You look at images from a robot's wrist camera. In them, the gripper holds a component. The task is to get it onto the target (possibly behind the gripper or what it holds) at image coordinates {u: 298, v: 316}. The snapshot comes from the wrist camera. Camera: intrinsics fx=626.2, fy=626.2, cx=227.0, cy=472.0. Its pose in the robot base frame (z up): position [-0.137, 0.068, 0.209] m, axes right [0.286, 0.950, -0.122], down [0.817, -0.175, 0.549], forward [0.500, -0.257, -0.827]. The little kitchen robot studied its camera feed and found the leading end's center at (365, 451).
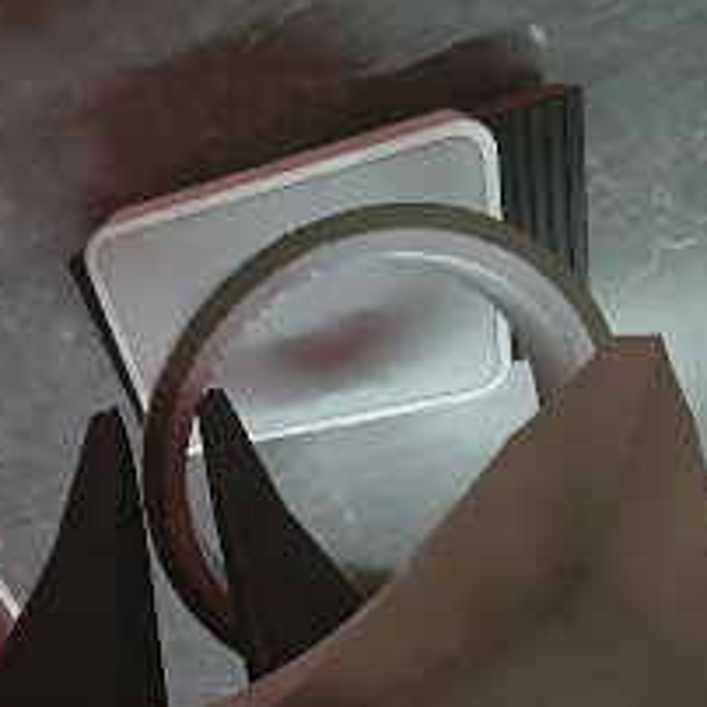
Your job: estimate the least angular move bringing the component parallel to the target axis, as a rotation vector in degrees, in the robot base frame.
[18, 13, 0]

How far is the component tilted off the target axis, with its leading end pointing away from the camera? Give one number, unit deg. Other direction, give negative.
16

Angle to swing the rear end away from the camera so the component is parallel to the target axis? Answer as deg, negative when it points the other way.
16

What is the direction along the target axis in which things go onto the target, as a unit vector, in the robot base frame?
[0.00, 0.00, -1.00]

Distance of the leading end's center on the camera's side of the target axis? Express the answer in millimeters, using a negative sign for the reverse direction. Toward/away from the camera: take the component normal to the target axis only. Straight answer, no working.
-12.6

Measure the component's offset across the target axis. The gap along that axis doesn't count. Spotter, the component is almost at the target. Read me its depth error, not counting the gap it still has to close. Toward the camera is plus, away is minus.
-12.6 mm

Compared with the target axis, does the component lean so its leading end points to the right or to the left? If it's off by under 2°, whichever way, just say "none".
Left

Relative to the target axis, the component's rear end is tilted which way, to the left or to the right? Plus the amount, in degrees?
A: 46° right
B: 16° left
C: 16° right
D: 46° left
C

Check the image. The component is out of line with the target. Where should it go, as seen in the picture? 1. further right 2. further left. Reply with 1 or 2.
2

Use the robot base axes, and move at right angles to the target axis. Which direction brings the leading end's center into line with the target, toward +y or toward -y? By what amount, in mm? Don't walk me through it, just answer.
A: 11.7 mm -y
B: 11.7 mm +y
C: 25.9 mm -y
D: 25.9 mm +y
A

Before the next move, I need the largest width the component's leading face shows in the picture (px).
451 px

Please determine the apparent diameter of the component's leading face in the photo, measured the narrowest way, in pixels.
410 px

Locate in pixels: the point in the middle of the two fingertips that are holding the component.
(167, 427)

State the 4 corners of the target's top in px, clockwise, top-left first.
(70, 235), (497, 103), (515, 393), (162, 461)

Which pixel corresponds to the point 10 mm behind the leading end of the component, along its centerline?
(382, 464)

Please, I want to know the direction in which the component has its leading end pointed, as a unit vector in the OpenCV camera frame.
[-0.12, -0.28, 0.95]

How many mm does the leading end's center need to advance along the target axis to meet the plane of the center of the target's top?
Can't tell exactly at this size: about 34 to 52 mm. A closer look would help.

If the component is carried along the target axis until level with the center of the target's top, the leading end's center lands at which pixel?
(354, 358)

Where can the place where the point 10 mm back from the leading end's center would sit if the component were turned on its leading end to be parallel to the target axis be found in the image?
(368, 478)
